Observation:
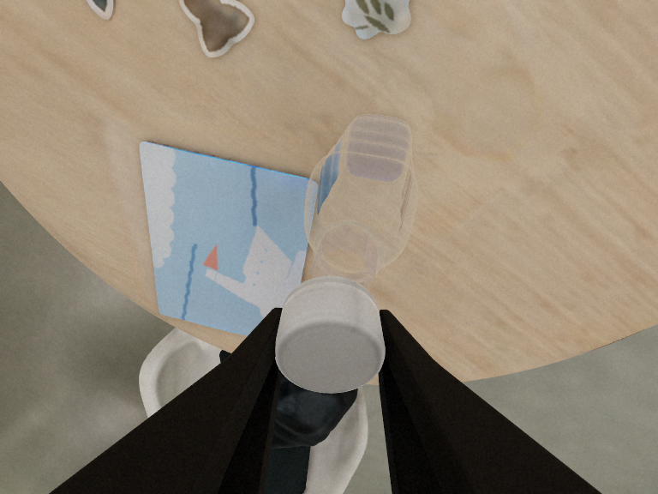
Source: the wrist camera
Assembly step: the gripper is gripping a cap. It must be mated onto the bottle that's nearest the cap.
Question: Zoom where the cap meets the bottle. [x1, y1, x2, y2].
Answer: [230, 200, 450, 420]
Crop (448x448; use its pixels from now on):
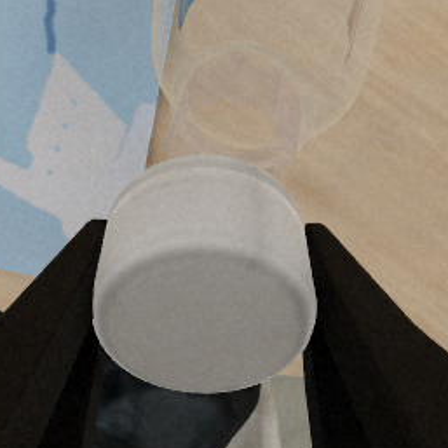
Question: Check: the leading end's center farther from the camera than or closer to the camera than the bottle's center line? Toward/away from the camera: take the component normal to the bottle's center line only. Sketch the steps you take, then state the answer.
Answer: Leading end at (205, 224), bottle at (227, 150)
Gap along the axis ≈ 24.9 mm
Pushed straight on, it lands at (228, 142)
Its miss has a component of 8.2 px closer to the camera
Scale that way ≈ 4.06 px/mm
Offset = 8.2 / 4.06 = 2.0 mm
Answer: Closer
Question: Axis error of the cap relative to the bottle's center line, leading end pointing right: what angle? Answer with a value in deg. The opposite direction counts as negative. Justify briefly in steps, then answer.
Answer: Leading end at (205, 224)
20 mm back along its center line: (203, 319)
If it were straight, that would be at (179, 317)
The difference has a component of 23.5 px right
At about 7.0 px/mm, that's 23.5 / 7.0 = 3.4 mm
Its rear end leans asin(3.4 / 20) = 10° that way, so its leading end points left
Answer: -10
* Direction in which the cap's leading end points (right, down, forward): [0.02, -0.51, 0.86]
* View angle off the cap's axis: 42°
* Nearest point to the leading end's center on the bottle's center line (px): (204, 233)
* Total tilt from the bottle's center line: 10°
